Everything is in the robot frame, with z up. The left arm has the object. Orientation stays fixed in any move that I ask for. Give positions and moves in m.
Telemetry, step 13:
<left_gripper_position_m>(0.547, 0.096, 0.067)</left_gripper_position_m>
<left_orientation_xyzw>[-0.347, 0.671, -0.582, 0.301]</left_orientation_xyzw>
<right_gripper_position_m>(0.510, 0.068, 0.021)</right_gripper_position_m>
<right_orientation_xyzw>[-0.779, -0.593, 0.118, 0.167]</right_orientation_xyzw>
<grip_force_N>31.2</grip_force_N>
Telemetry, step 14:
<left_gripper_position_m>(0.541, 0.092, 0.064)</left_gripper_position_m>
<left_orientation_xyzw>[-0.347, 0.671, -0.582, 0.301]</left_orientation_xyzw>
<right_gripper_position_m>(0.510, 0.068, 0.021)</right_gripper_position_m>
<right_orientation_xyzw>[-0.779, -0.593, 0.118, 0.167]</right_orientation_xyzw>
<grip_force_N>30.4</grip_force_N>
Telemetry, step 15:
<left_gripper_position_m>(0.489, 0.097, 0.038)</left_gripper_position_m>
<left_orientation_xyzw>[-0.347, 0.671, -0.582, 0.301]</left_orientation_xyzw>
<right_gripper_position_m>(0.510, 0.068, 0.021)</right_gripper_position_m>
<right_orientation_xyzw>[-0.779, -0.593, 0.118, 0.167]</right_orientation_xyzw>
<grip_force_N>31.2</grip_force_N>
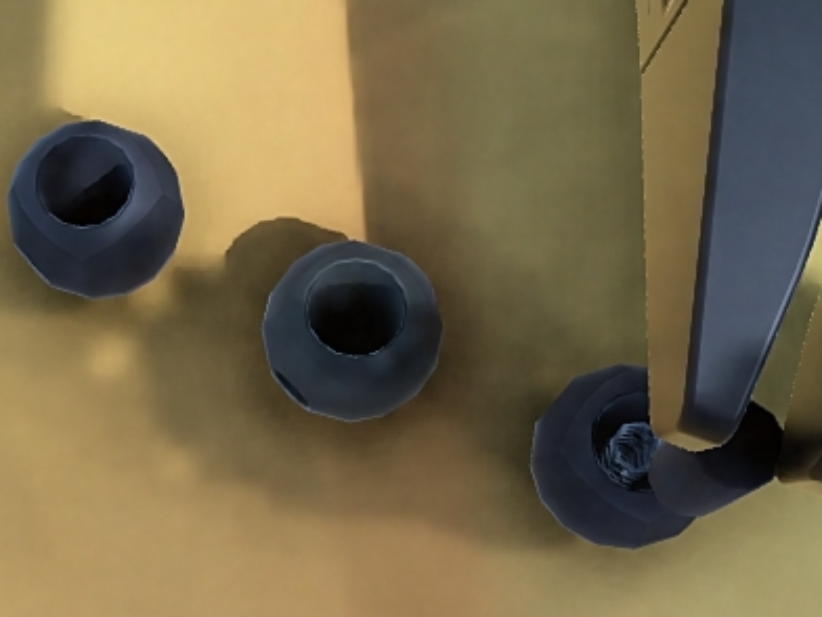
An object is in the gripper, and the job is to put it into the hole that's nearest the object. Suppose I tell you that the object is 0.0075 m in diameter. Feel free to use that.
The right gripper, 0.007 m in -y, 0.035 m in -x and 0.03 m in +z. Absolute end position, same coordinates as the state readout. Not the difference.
(0.475, 0.061, 0.051)

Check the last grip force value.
31.2 N
